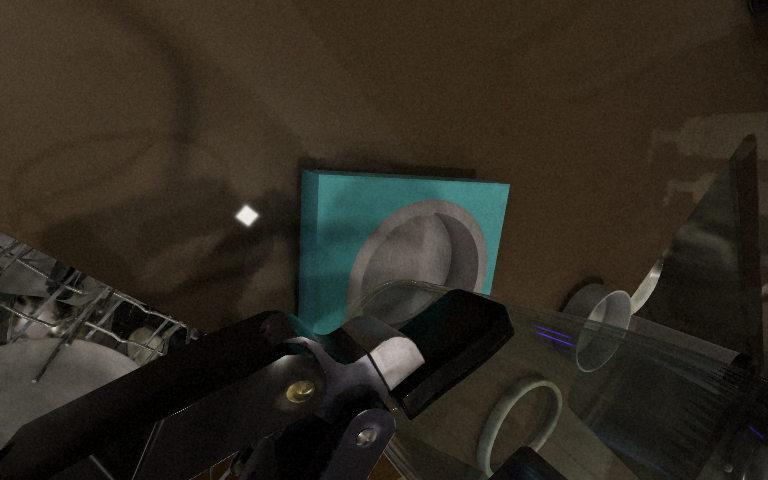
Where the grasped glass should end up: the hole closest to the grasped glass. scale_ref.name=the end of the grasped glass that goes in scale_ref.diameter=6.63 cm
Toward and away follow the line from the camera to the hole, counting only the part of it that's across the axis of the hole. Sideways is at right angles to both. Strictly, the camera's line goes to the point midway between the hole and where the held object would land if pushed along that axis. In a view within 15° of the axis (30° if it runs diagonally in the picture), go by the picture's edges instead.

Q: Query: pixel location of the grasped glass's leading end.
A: (395, 346)
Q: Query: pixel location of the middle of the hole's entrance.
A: (424, 282)
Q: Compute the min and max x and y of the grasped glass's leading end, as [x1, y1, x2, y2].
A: [331, 278, 446, 414]
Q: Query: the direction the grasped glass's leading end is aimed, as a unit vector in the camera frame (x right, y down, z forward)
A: [-0.52, -0.06, 0.85]
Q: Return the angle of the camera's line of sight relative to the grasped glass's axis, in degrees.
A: 39 deg
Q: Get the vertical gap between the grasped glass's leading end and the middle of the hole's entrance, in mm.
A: 10.6 mm
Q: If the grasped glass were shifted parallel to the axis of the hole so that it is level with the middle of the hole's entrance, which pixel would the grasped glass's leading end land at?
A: (384, 334)
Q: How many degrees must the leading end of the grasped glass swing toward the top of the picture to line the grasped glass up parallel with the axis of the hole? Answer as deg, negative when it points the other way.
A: 11
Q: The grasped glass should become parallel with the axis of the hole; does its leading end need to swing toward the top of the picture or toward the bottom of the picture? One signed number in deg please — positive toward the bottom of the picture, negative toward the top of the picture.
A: -11
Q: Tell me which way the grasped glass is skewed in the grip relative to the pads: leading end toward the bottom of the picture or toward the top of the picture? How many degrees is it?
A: up, 1 deg
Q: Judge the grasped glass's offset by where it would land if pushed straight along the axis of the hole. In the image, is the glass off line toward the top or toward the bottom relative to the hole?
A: Toward the bottom
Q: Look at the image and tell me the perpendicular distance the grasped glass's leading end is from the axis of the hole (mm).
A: 32.9 mm
